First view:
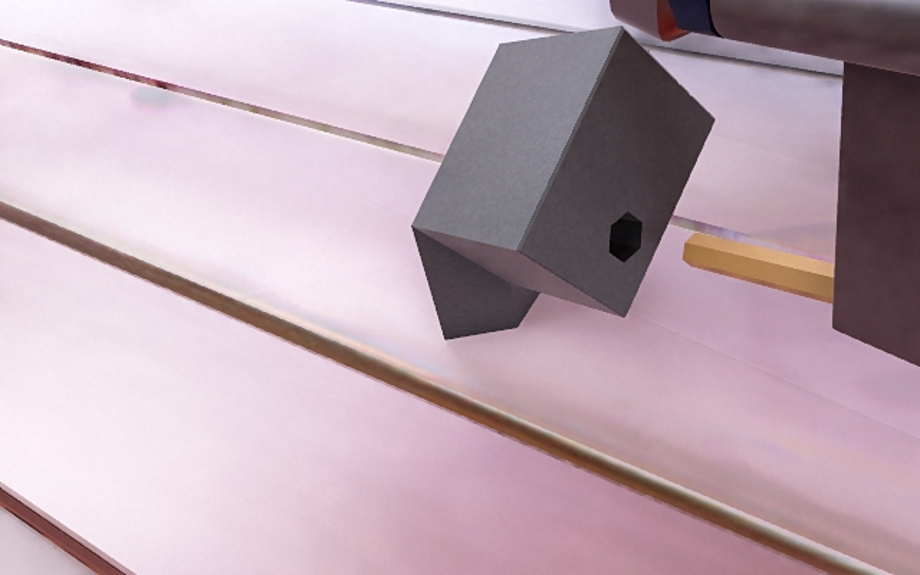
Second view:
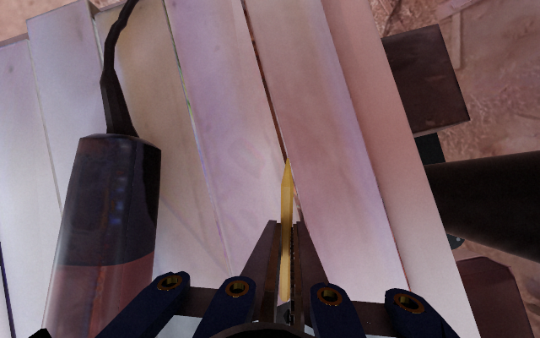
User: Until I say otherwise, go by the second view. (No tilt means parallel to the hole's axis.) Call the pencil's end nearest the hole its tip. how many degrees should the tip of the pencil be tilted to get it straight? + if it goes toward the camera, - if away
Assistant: -4.5°

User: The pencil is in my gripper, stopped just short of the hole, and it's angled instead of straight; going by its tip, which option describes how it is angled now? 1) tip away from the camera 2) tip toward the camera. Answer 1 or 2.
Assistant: 2

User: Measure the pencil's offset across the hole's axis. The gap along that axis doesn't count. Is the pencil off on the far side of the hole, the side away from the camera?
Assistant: Yes

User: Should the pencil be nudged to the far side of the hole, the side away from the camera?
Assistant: No

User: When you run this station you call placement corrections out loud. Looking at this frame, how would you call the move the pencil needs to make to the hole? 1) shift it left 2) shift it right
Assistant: 2

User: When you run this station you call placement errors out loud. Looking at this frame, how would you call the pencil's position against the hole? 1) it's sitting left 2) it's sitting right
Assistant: 1

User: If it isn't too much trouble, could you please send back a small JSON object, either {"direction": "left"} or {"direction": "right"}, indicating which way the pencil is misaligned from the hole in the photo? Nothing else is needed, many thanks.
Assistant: {"direction": "left"}
